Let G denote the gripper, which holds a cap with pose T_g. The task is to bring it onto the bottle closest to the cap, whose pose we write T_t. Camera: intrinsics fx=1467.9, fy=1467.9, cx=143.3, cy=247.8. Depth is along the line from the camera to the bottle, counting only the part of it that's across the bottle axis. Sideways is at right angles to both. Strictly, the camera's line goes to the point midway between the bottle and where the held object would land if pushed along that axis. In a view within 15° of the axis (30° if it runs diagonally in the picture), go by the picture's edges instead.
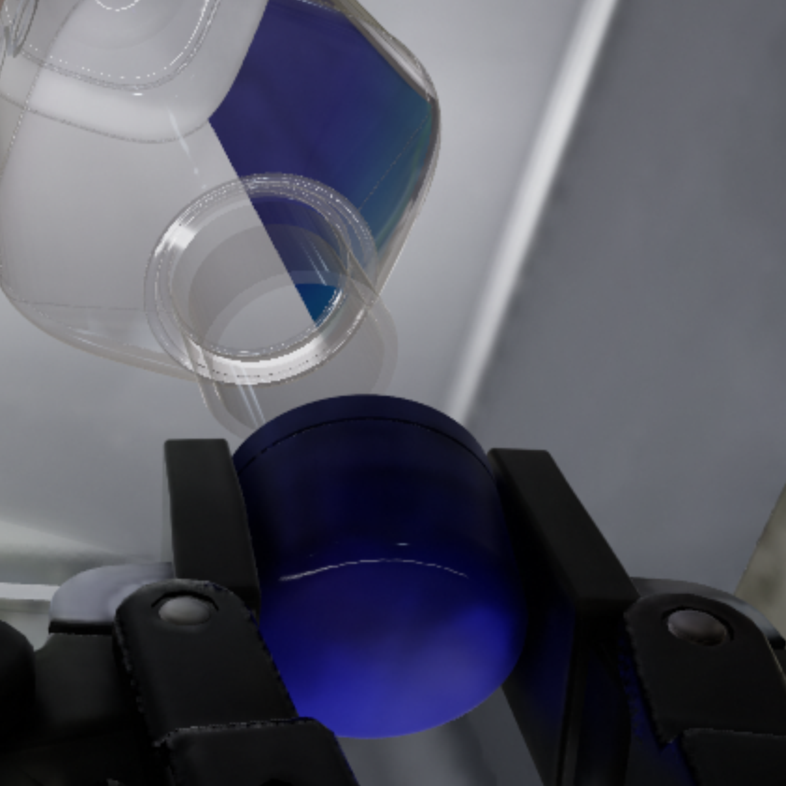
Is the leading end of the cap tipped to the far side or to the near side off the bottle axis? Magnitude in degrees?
Near side, 3°
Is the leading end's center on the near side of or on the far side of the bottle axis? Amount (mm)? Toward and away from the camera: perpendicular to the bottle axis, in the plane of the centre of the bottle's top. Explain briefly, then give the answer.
Leading end at (354, 500), bottle at (298, 361)
Gap along the axis ≈ 20.5 mm
Pushed straight on, it lands at (309, 404)
Its miss has a component of 42.6 px to the far side
Scale that way ≈ 6.71 px/mm
Offset = 42.6 / 6.71 = 6.3 mm
Answer: Far side, 6.3 mm
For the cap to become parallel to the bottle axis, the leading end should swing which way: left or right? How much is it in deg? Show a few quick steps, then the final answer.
Leading end at (354, 500)
20 mm back along its center line: (376, 638)
If it were straight, that would be at (408, 617)
The difference has a component of 37.9 px left
At about 9.94 px/mm, that's 37.9 / 9.94 = 3.8 mm
Its back end leans asin(3.8 / 20) = 11° that way, so its leading end points right
Answer: Left, 11°
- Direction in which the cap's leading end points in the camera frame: [0.00, -0.55, 0.83]
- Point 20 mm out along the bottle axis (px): (342, 452)
